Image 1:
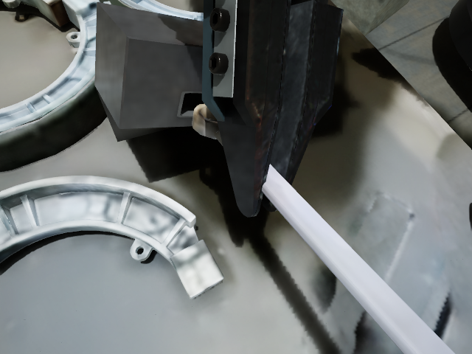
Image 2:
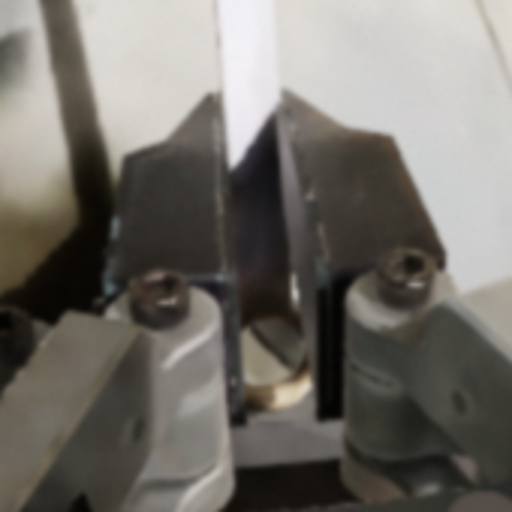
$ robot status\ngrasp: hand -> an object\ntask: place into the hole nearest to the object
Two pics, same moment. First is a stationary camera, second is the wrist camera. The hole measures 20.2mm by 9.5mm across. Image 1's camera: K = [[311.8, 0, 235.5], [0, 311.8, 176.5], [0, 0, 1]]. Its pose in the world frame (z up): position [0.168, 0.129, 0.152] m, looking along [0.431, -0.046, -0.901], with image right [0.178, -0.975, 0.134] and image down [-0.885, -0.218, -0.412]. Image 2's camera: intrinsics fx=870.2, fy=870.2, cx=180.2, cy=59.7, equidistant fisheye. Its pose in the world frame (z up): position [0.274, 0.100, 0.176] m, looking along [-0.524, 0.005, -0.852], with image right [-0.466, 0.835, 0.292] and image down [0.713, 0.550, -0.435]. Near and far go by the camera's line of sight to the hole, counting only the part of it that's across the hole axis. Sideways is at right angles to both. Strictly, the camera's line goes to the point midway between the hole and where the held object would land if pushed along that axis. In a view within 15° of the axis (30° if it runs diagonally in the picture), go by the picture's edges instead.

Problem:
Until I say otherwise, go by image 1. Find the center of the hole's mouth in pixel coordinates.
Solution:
[206, 104]
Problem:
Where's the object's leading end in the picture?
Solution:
[205, 109]
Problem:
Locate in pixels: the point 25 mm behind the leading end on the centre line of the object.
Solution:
[238, 146]
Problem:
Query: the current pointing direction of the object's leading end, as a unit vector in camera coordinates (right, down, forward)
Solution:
[-0.51, -0.62, 0.60]
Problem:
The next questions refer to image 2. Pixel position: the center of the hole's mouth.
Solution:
[266, 412]
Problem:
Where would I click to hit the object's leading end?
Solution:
[267, 405]
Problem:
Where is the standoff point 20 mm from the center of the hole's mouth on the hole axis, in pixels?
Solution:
[257, 281]
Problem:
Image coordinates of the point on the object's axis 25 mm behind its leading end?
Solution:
[258, 243]
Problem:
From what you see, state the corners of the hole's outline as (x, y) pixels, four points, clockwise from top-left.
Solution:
[199, 407], [331, 395], [339, 415], [197, 427]
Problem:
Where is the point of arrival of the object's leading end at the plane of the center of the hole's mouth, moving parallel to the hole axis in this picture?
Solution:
[267, 407]
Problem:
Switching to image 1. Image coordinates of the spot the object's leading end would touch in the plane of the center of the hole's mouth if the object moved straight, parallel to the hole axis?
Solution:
[204, 109]
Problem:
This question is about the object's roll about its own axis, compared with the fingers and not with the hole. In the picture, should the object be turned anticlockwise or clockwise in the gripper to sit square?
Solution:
clockwise
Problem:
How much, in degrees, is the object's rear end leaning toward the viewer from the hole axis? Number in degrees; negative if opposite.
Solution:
1
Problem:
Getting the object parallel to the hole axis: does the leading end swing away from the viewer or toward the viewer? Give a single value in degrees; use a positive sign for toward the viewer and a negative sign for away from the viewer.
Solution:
1
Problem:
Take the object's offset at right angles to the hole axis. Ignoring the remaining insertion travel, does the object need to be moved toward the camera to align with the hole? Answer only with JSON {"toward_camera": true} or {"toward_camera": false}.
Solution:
{"toward_camera": true}
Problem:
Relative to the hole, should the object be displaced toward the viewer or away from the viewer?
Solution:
Toward the viewer
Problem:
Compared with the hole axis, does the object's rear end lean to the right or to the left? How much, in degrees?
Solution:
0°
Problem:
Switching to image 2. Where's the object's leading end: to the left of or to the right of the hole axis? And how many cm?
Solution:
0.01 cm right
